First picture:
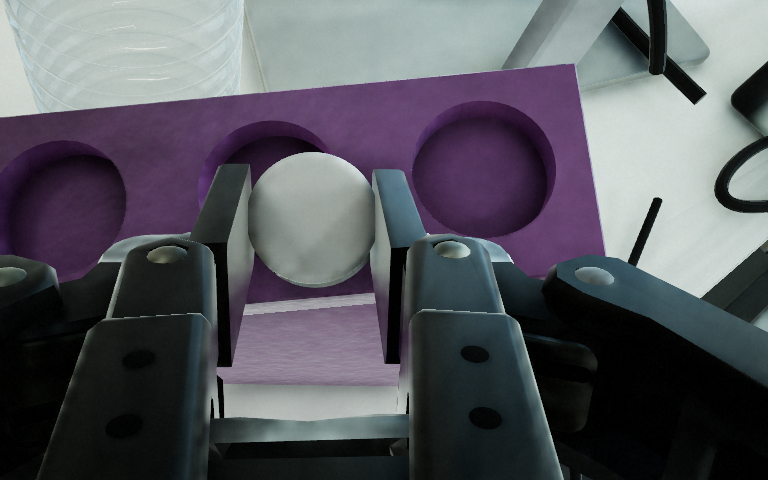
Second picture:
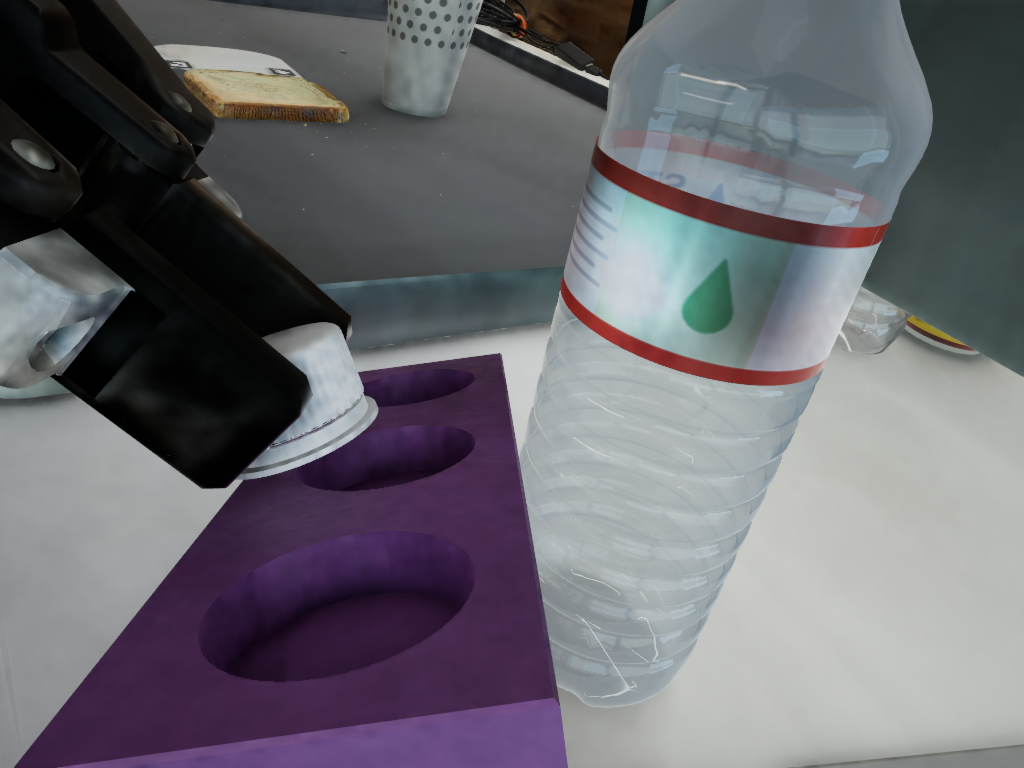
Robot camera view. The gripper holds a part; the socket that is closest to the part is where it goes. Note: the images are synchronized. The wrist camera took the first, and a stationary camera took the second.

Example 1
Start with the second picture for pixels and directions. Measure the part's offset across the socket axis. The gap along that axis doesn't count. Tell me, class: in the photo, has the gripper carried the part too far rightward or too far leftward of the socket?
It has carried it too far leftward.

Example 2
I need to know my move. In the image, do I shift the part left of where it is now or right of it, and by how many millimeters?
Right of it, 14 mm

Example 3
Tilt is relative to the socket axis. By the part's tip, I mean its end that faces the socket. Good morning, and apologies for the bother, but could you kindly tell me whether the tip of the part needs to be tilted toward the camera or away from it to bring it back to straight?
Toward

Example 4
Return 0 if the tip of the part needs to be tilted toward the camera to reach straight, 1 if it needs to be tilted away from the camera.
0

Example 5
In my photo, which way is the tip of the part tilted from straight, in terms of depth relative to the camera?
Away from the camera

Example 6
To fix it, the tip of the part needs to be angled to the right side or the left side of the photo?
It needs to be angled to the left side.

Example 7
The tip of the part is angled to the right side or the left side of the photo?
It is angled to the right side.

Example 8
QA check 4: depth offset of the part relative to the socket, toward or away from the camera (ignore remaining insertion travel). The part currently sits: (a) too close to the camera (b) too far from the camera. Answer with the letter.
a

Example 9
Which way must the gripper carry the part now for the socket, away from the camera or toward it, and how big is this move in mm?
Away from the camera, 8 mm.

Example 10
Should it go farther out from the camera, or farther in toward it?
Farther out from the camera, 8 mm.
